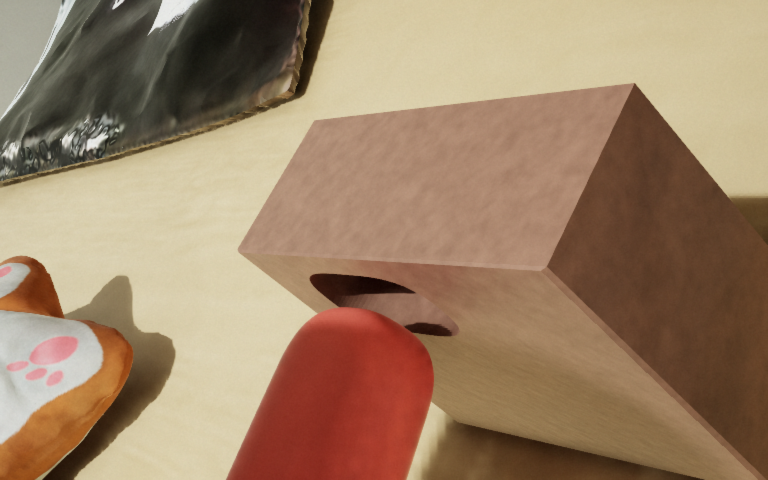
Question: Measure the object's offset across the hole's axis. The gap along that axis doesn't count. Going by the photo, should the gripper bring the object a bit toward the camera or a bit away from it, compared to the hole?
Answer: A bit away from the camera, 1.9 mm.
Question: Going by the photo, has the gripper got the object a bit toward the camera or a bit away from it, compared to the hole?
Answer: A bit toward the camera, 1.9 mm.
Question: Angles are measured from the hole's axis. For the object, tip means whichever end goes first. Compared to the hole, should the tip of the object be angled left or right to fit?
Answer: Right.
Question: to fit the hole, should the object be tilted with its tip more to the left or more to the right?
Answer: right
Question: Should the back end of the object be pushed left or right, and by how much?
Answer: Left, 6°
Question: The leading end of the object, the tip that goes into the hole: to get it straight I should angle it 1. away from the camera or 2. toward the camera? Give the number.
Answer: 1
